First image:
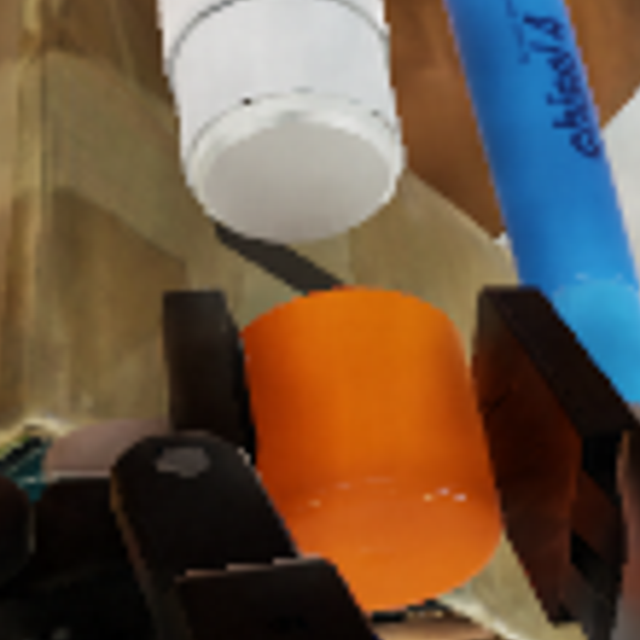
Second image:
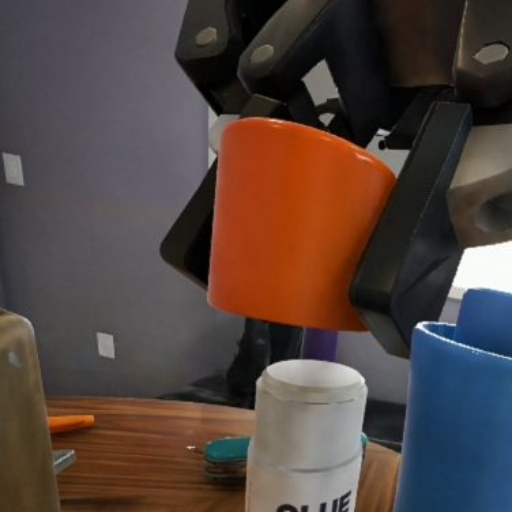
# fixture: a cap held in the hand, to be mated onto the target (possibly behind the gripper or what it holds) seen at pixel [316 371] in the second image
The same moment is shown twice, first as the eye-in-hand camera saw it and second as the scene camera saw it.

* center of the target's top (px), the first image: (299, 186)
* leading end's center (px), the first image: (343, 363)
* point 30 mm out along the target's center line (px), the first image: (329, 417)
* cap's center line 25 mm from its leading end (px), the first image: (369, 556)
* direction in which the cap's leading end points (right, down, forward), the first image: [-0.01, -0.75, 0.66]
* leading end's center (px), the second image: (298, 315)
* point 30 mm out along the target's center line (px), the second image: (329, 234)
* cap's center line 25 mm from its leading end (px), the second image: (315, 162)
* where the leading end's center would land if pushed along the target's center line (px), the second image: (292, 392)
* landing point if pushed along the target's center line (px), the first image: (329, 261)
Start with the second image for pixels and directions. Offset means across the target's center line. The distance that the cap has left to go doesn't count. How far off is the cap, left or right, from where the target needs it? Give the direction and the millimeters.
4.4 mm left
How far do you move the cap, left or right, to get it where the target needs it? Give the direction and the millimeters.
4.4 mm right
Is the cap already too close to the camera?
Yes
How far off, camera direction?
14.1 mm too close to the camera.
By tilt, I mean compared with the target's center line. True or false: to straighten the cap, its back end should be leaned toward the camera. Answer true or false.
true
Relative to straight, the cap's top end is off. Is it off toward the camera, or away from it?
away
